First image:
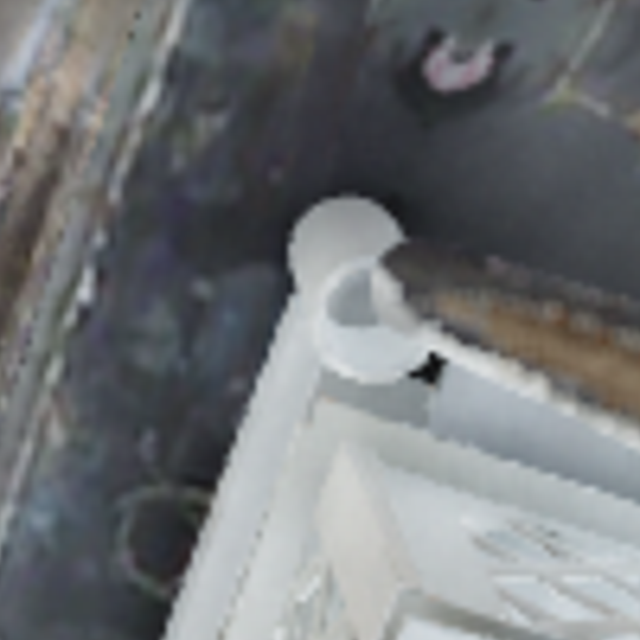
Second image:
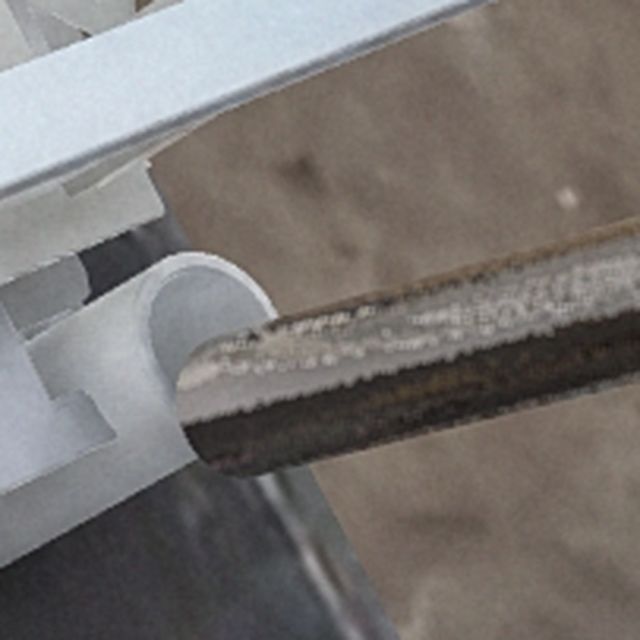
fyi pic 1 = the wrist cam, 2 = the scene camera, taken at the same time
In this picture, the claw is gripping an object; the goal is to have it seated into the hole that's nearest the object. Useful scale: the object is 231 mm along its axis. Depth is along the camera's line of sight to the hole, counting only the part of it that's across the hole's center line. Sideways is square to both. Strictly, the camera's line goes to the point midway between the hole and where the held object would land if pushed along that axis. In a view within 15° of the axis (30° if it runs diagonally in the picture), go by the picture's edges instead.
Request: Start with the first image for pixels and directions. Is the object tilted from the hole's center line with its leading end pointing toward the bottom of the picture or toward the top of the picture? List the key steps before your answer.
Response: Leading end at (419, 287)
50 mm back along its center line: (530, 331)
If it were straight, that would be at (466, 369)
The difference has a component of 32.4 px toward the top of the picture
At about 7.52 px/mm, that's 32.4 / 7.52 = 4.3 mm
Its back end leans asin(4.3 / 50) = 5° that way, so its leading end points toward the bottom of the picture
So: down
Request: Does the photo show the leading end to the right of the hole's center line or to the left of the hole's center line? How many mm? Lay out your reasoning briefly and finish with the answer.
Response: Leading end at (419, 287), hole at (375, 319)
Gap along the axis ≈ 3.4 mm
Pushed straight in, it lands at (417, 282)
Its miss has a component of 43.0 px to the right
Scale that way ≈ 6.47 px/mm
Offset = 43.0 / 6.47 = 6.6 mm
So: right, 6.6 mm
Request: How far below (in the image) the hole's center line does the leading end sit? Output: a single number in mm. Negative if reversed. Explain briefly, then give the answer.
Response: Leading end at (419, 287), hole at (375, 319)
Gap along the axis ≈ 3.4 mm
Pushed straight in, it lands at (417, 282)
Its miss has a component of 35.0 px toward the top of the picture
Scale that way ≈ 6.36 px/mm
Offset = 35.0 / 6.36 = 5.5 mm
So: -5.5
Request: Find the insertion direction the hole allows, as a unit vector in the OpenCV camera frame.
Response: [-0.28, -0.11, 0.95]
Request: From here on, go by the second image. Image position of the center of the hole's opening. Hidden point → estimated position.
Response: (214, 339)
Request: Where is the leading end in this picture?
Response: (238, 405)
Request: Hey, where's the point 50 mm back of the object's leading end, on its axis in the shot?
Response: (508, 333)
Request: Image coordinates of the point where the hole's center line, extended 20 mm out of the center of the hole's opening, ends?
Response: (322, 276)
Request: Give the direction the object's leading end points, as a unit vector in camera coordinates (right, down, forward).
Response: [-0.48, 0.14, 0.86]
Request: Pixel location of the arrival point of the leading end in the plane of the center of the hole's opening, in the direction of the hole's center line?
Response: (220, 415)
